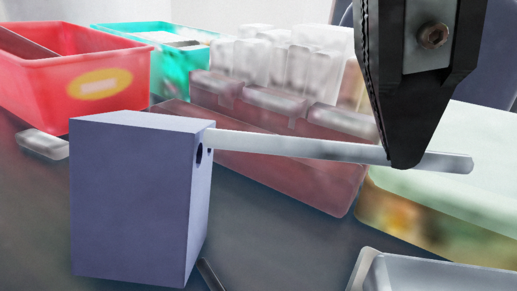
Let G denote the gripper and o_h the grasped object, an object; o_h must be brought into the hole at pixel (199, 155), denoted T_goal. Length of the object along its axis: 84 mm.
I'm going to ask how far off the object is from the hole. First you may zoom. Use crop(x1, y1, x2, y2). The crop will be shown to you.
crop(130, 90, 270, 230)
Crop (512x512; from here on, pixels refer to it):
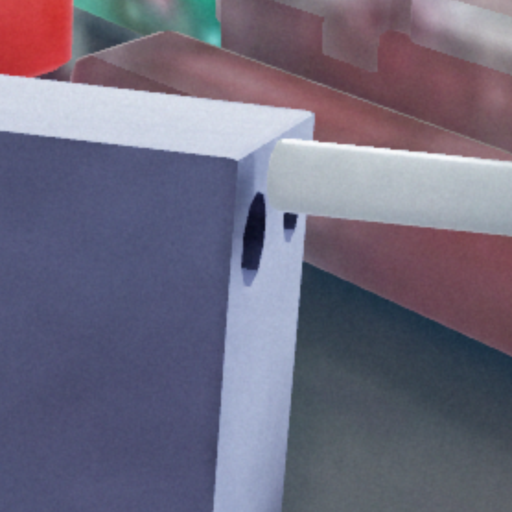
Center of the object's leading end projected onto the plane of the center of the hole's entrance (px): [247, 171]
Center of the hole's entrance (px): [254, 239]
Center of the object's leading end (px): [273, 174]
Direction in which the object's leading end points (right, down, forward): [-0.99, -0.10, 0.02]
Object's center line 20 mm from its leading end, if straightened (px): [497, 201]
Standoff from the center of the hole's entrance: 2.3 mm
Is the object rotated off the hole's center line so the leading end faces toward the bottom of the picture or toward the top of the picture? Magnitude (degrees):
Down, 1°
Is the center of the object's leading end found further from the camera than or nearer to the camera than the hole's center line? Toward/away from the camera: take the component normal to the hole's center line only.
Nearer
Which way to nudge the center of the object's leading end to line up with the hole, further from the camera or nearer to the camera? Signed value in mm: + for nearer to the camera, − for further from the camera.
-6.1
